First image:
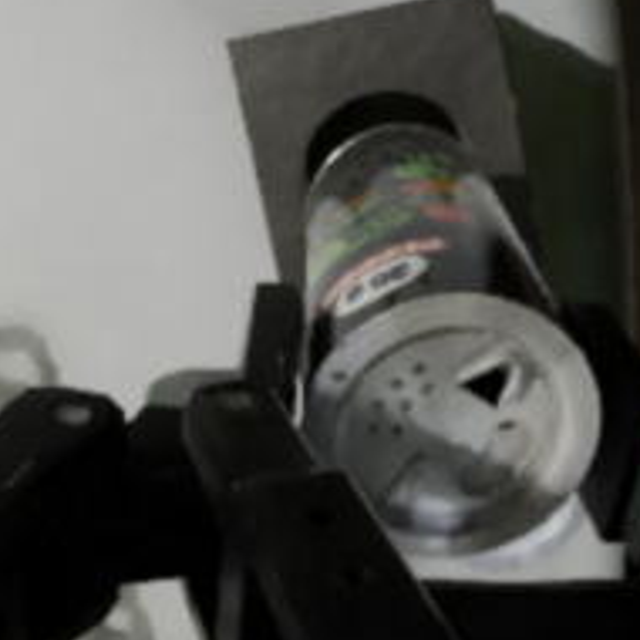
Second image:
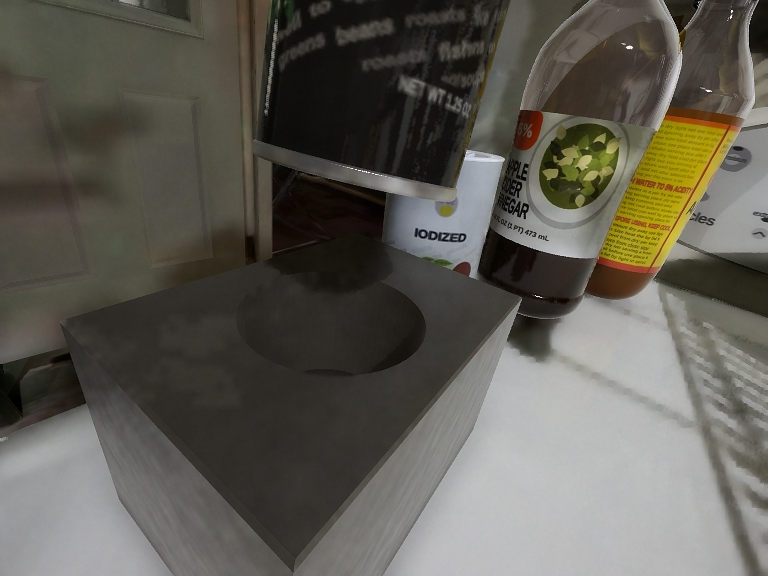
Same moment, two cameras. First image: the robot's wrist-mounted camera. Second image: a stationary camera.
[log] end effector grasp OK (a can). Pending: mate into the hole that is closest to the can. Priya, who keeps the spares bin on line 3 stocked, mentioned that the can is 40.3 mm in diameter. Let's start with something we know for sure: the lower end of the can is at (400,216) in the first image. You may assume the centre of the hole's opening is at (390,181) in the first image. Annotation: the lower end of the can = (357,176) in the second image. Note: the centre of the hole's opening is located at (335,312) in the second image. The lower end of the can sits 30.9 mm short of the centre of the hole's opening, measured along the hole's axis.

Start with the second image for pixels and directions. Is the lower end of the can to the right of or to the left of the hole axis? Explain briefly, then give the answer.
Leading end at (357,176), hole at (335,312)
Gap along the axis ≈ 30.9 mm
Pushed straight in, it lands at (343,306)
Its miss has a component of 7.5 px to the right
Scale that way ≈ 4.21 px/mm
Offset = 7.5 / 4.21 = 1.8 mm
=> right
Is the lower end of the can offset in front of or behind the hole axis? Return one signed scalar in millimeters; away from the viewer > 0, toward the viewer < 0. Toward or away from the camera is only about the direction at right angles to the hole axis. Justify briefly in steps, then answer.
Leading end at (357,176), hole at (335,312)
Gap along the axis ≈ 30.9 mm
Pushed straight in, it lands at (343,306)
Its miss has a component of 6.2 px away from the viewer
Scale that way ≈ 2.2 px/mm
Offset = 6.2 / 2.2 = 2.8 mm
=> +2.8
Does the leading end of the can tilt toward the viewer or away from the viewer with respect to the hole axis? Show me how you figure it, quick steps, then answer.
If it were straight, the can would be seen about 79° from end-on
It's seen about 86° from end-on
Its back end leans 86 - 79 = 7° away from the viewer, so its leading end points toward the viewer
=> toward
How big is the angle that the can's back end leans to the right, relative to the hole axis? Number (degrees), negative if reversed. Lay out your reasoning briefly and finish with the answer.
Leading end at (357,176)
20 mm back along its center line: (379,65)
If it were straight, that would be at (369,61)
The difference has a component of 10.5 px to the right
At about 5.58 px/mm, that's 10.5 / 5.58 = 1.9 mm
Its back end leans asin(1.9 / 20) = 5° that way, so its leading end points to the left
=> +5
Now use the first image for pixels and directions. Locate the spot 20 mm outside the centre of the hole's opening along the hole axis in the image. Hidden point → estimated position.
(394,194)
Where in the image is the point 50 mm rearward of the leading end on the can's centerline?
(423,310)
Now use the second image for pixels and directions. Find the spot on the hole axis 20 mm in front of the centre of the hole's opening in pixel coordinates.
(342,231)
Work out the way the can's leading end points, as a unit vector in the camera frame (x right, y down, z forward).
[-0.23, 0.91, 0.34]
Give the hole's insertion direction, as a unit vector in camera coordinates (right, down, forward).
[-0.14, 0.88, 0.46]
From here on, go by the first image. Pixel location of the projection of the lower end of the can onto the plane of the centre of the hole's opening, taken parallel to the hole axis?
(394,194)
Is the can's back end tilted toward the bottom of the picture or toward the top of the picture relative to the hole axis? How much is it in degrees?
down, 9°
